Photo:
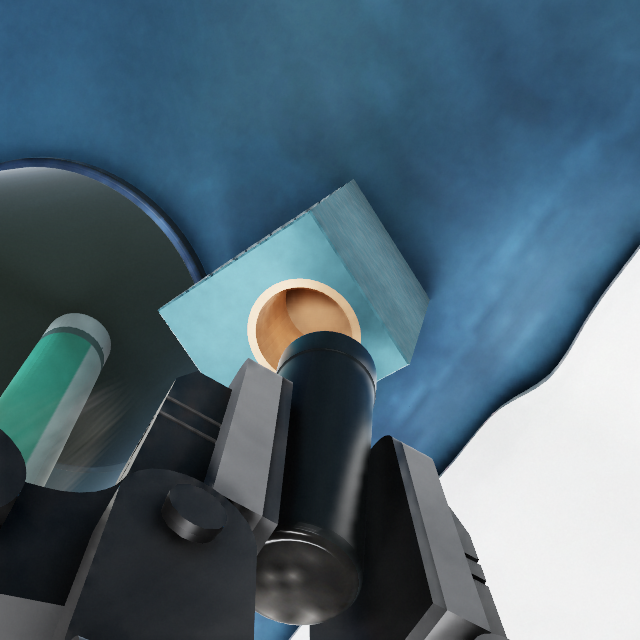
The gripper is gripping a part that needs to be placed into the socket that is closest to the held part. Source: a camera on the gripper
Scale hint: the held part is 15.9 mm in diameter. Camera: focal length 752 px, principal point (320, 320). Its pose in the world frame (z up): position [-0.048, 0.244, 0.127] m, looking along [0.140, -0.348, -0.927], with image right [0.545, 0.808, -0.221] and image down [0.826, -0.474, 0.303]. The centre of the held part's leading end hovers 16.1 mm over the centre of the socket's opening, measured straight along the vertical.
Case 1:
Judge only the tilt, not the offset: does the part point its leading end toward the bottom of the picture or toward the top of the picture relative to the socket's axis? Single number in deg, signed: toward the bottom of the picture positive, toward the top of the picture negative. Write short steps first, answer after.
Leading end at (327, 374)
30 mm back along its center line: (308, 495)
If it were straight, that would be at (275, 463)
The difference has a component of 31.0 px toward the bottom of the picture
At about 7.08 px/mm, that's 31.0 / 7.08 = 4.4 mm
Its tail end leans asin(4.4 / 30) = 8° that way, so its leading end points toward the top of the picture
Final answer: -8
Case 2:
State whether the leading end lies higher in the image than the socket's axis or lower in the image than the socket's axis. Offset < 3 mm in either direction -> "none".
none
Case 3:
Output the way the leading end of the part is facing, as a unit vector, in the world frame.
[-0.20, -0.03, -0.98]
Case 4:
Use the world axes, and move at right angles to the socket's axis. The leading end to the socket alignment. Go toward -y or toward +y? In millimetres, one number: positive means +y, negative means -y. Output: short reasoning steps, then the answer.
Move to the right ≈ -7.9 mm, along [0.56, 0.83, 0.00]
Move toward the bottom of the picture ≈ -0.5 mm, along [0.83, -0.56, 0.00]
y: -7.9 × 0.83 + -0.5 × -0.56 = -6.3 mm
Final answer: -6.3
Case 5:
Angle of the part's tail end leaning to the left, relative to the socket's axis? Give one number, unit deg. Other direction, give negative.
-8
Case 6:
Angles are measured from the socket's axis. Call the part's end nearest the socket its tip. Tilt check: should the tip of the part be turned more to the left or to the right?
right
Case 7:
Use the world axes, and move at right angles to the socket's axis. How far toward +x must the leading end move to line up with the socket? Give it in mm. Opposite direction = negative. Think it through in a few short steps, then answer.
Move to the right ≈ -7.9 mm, along [0.56, 0.83, 0.00]
Move toward the bottom of the picture ≈ -0.5 mm, along [0.83, -0.56, 0.00]
x: -7.9 × 0.56 + -0.5 × 0.83 = -4.8 mm
Final answer: -4.8
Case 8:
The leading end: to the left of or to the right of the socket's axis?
Right
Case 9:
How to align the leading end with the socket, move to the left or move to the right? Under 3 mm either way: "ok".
Left
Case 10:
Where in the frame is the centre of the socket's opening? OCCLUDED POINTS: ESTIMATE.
(303, 335)
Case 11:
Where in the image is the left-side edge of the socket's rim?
(255, 331)
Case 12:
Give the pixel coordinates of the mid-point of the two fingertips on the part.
(300, 486)
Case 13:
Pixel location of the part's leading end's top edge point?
(326, 329)
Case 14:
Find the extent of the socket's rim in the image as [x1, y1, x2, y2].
[255, 287, 352, 381]
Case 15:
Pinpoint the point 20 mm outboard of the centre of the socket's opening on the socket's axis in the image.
(272, 376)
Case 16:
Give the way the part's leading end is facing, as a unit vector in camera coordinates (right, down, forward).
[0.09, -0.45, 0.89]
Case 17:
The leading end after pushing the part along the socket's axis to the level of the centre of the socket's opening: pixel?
(345, 341)
